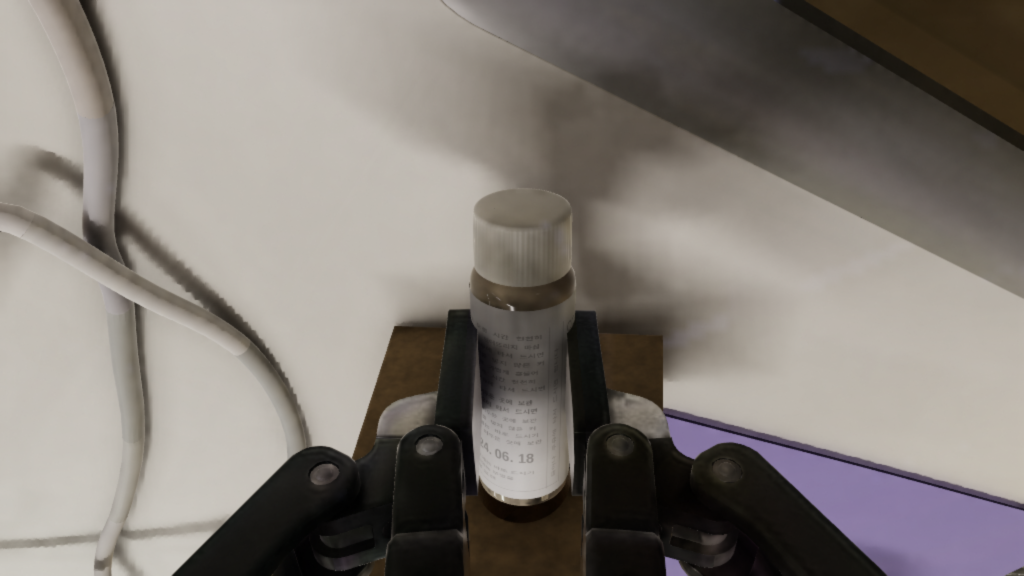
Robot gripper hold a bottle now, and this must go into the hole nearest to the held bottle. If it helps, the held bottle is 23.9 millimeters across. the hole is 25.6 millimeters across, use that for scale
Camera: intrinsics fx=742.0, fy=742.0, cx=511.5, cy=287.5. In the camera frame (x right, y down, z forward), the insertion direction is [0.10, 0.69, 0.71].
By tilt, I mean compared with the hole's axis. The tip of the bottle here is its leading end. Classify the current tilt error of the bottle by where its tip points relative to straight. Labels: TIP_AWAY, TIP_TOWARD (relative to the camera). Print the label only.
TIP_TOWARD
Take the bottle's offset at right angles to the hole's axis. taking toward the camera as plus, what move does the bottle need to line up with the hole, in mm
-2 mm
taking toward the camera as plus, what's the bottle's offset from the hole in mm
+2 mm
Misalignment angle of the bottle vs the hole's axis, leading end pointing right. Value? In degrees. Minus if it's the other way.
-7.4
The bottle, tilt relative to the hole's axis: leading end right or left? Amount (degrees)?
left, 7.4°
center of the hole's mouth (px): x=523, y=478
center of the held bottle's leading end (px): x=523, y=475
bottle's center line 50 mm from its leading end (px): x=522, y=316
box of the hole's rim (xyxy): [476, 438, 570, 522]
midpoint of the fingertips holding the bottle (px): x=522, y=340
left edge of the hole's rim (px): x=476, y=487
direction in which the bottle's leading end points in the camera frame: [0.01, 0.86, 0.51]
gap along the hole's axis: 5 mm
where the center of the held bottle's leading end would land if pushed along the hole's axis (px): x=524, y=484
